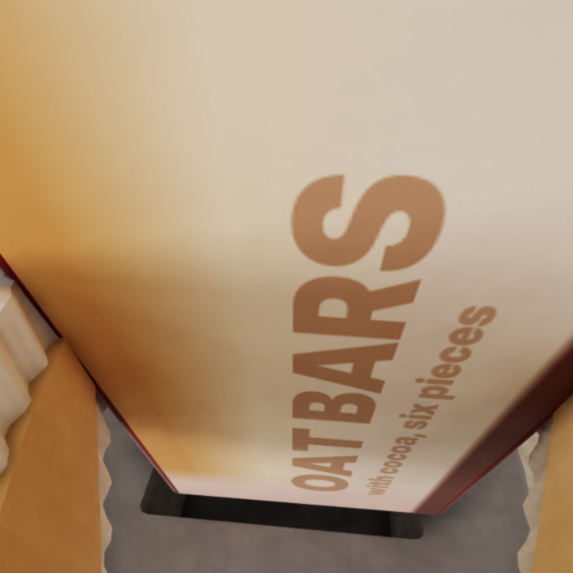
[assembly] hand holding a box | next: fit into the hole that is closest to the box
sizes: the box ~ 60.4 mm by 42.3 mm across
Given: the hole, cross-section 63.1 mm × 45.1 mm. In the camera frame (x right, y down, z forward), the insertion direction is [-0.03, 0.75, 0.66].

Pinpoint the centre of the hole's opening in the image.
(289, 435)
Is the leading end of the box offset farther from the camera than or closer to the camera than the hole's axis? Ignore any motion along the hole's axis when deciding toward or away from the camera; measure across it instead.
farther
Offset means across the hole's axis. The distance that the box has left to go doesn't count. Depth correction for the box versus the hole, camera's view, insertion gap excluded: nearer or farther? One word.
nearer
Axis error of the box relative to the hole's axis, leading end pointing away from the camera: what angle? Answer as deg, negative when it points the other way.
+11
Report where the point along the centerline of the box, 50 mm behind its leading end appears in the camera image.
(322, 288)
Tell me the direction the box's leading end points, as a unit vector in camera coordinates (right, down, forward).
[-0.01, 0.61, 0.79]
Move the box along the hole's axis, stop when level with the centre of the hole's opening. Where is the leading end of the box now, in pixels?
(310, 429)
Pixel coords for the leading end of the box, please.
(311, 416)
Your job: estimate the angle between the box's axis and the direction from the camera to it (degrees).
24°
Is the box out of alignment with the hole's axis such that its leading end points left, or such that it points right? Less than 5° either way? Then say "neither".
neither
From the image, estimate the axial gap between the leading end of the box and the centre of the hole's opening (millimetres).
6.1 mm
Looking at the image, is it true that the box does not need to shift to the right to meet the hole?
Yes
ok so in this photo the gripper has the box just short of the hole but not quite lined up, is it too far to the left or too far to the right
too far to the right
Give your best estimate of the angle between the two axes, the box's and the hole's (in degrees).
11°
